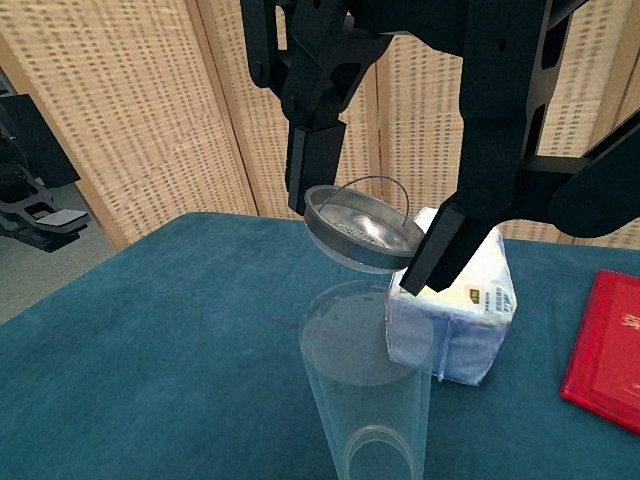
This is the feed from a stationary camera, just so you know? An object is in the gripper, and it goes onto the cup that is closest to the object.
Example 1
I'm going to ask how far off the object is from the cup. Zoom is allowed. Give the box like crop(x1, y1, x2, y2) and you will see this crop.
crop(220, 130, 550, 460)
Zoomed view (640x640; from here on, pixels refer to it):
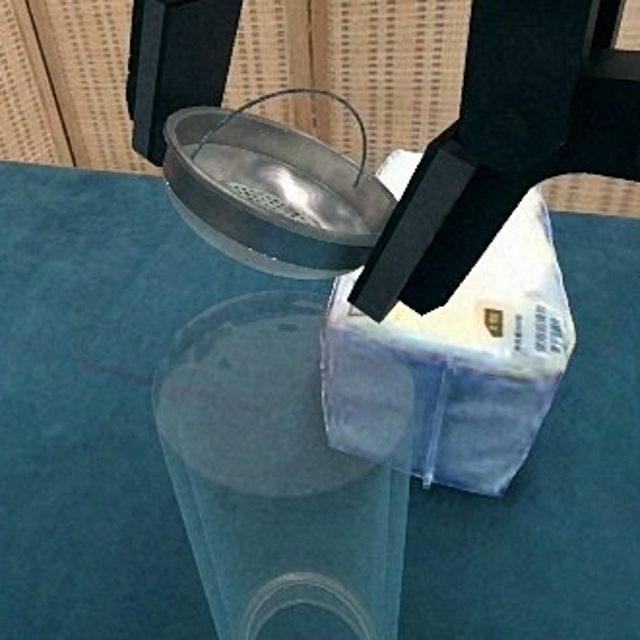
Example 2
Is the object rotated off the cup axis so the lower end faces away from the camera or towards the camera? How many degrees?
Towards, 4°
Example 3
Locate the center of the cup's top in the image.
[277, 373]
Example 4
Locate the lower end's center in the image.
[258, 224]
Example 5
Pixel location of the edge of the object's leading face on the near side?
[267, 279]
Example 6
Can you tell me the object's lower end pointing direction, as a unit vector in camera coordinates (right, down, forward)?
[-0.33, 0.82, 0.47]
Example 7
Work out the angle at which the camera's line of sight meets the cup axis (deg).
41°
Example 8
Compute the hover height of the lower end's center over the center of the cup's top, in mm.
46.6 mm
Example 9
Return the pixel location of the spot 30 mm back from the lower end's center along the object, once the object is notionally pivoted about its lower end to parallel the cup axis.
[243, 91]
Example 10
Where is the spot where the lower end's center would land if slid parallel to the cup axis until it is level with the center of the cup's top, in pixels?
[275, 373]
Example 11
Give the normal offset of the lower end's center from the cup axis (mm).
0.5 mm
